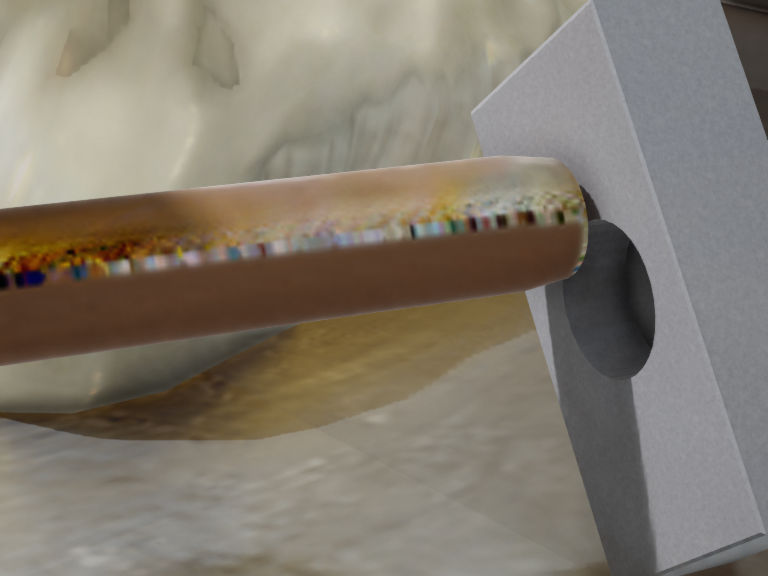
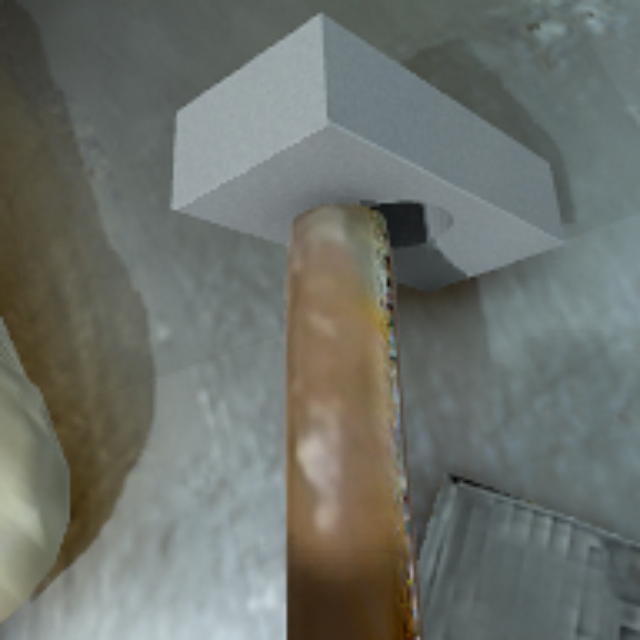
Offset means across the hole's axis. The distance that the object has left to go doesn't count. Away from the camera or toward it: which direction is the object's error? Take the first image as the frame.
Away from the camera.
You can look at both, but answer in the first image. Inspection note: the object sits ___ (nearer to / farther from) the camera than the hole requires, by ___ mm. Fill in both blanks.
Farther from, 8.9 mm
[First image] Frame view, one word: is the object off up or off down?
up
